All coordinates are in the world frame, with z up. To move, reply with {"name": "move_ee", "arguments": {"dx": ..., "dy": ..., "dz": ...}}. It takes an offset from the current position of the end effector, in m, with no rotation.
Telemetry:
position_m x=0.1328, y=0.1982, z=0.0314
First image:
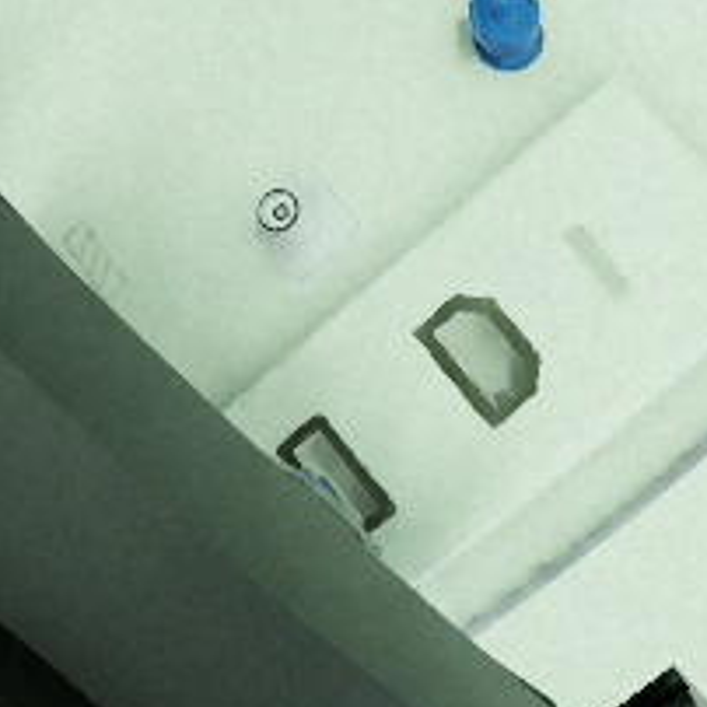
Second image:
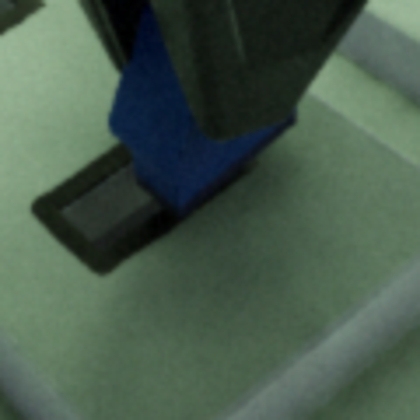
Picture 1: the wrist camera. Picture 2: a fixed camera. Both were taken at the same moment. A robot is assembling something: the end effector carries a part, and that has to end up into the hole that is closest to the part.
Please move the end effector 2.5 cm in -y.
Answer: {"name": "move_ee", "arguments": {"dx": 0.0000, "dy": -0.0250, "dz": 0.0000}}
